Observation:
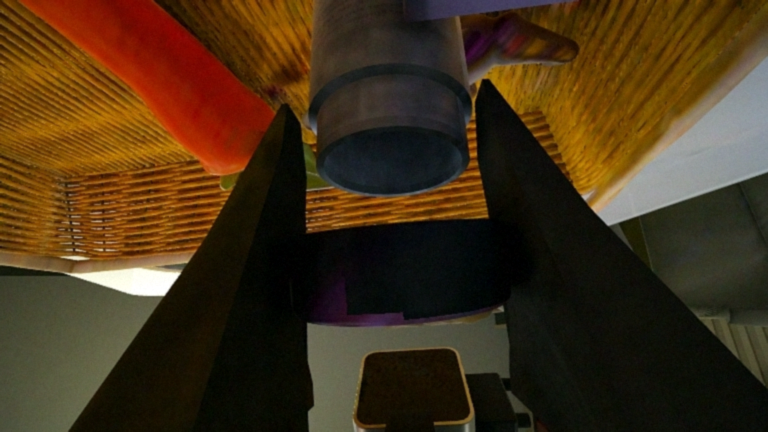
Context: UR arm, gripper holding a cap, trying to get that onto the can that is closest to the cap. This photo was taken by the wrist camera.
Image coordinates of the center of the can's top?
(392, 168)
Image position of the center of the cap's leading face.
(394, 231)
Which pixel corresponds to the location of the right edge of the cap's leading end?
(498, 222)
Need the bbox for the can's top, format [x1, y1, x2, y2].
[315, 125, 470, 197]
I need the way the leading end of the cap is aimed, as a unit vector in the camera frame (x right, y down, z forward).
[-0.08, -0.99, 0.10]
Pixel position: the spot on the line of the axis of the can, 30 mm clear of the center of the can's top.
(398, 283)
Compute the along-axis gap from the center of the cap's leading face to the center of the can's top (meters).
0.0182
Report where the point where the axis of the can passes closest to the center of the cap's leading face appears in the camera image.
(396, 234)
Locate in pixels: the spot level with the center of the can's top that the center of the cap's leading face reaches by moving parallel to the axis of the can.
(391, 162)
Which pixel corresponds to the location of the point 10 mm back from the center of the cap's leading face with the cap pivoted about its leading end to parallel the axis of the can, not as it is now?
(396, 273)
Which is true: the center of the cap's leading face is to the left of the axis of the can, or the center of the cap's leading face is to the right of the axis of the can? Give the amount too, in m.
0.0003 m left
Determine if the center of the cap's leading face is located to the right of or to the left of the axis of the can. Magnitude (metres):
0.0003 m left
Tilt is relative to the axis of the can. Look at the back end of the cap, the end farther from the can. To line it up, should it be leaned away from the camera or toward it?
Toward it
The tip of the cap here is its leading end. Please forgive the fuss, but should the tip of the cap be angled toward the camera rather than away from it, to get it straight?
No
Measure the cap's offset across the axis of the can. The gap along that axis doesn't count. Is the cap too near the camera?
Yes
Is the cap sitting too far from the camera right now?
No
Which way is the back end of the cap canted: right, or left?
It's canted right.
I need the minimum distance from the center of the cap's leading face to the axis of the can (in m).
0.0036
